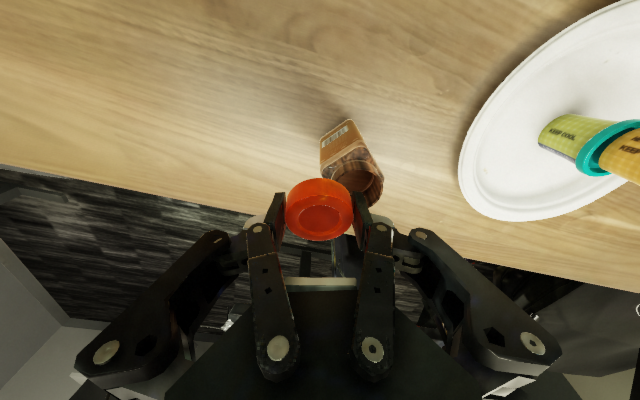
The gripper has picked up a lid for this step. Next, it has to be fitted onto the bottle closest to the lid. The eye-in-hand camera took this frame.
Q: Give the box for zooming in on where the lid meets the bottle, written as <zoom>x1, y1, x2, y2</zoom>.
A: <zoom>220, 70, 420, 270</zoom>
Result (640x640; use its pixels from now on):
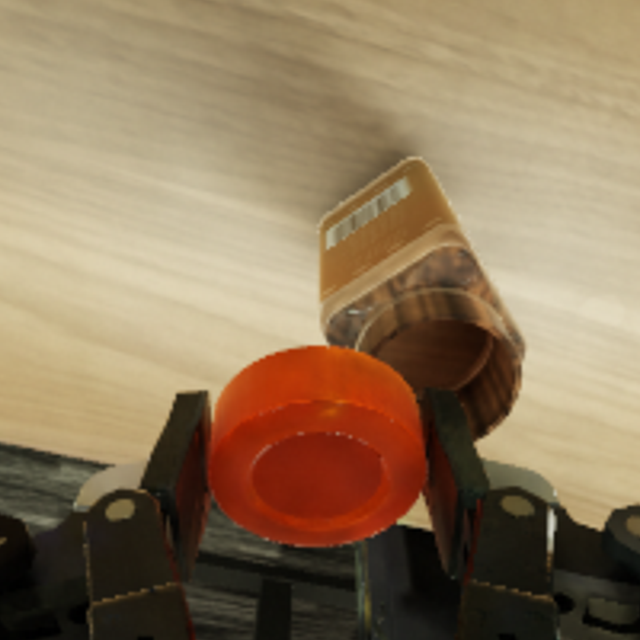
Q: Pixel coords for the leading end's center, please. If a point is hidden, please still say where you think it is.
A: (316, 427)
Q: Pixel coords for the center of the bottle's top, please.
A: (439, 388)
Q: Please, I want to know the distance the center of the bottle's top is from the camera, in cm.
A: 15.1 cm
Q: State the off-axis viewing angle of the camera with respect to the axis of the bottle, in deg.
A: 34 degrees
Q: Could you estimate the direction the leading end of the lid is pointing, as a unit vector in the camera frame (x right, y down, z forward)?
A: [-0.03, -0.68, 0.73]
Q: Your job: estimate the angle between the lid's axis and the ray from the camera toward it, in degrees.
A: 44 degrees
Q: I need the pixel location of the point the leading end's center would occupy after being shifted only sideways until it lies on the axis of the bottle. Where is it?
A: (446, 414)
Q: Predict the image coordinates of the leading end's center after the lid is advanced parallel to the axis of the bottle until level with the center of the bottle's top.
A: (316, 400)
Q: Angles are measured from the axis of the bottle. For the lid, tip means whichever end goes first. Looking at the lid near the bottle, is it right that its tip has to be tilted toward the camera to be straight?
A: No
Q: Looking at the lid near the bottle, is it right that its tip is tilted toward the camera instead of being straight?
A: Yes
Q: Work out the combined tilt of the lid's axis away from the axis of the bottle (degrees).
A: 8 degrees
